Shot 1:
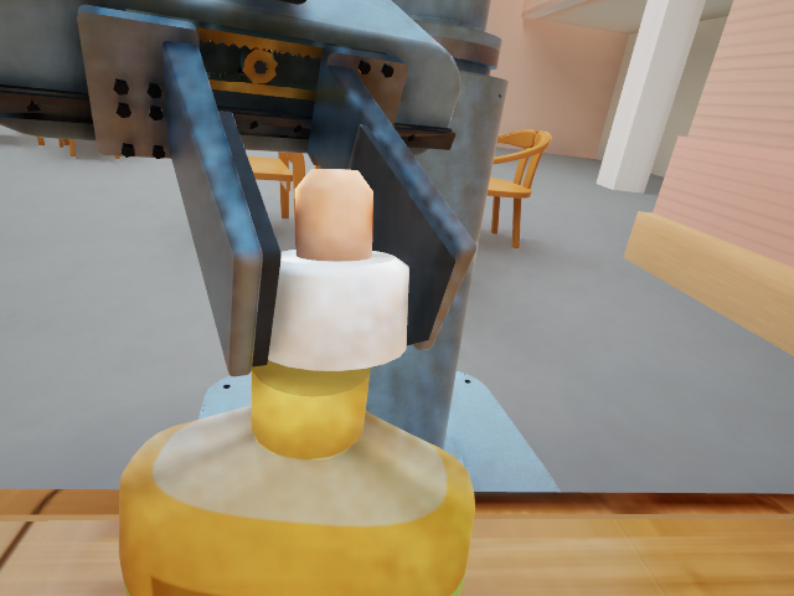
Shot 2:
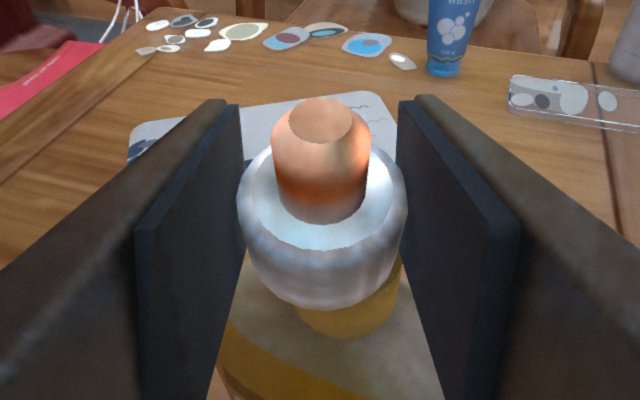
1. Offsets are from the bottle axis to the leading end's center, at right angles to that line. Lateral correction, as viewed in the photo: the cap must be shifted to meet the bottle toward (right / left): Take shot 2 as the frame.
Right
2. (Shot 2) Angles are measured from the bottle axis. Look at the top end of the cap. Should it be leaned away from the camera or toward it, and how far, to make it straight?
Away from the camera, 11 degrees
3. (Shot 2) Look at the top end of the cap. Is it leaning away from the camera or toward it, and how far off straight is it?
Toward the camera, 11 degrees
